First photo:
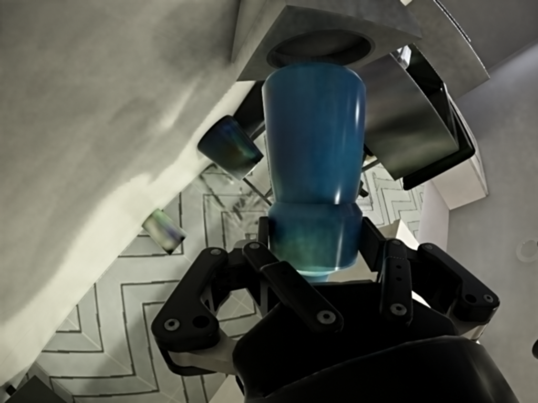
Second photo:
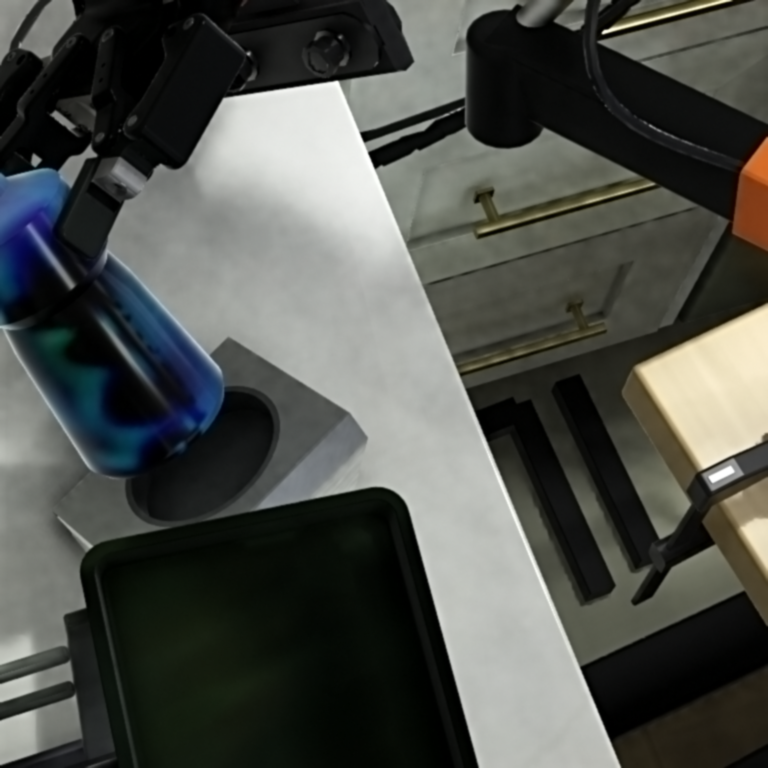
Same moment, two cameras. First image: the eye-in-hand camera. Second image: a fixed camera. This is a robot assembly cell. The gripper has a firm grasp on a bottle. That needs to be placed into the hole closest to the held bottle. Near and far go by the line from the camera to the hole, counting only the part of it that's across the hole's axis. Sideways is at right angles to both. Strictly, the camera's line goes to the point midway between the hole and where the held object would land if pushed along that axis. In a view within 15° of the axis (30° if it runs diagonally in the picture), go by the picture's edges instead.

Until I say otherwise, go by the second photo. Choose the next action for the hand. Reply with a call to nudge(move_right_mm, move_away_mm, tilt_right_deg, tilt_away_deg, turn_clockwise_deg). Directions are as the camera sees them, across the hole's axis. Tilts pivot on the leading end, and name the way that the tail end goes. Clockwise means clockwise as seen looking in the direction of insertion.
nudge(5.8, -7.4, -2, -10, 0)
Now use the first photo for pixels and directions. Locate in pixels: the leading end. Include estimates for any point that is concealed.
(313, 83)
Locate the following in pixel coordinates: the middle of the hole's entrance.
(321, 54)
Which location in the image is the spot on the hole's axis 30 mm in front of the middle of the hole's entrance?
(328, 92)
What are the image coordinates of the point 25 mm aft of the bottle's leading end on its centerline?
(314, 116)
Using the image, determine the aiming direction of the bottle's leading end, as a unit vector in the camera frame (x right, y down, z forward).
[0.00, -1.00, -0.07]
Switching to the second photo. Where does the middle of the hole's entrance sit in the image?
(201, 454)
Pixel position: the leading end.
(160, 425)
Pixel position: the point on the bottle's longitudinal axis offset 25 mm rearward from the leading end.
(129, 384)
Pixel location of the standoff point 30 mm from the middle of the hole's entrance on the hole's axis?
(167, 413)
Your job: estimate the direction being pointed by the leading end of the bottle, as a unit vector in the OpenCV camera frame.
[0.49, 0.72, 0.50]
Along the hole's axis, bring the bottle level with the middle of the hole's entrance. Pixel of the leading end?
(185, 455)
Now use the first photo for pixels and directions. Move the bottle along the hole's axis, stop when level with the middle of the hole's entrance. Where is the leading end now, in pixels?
(308, 56)
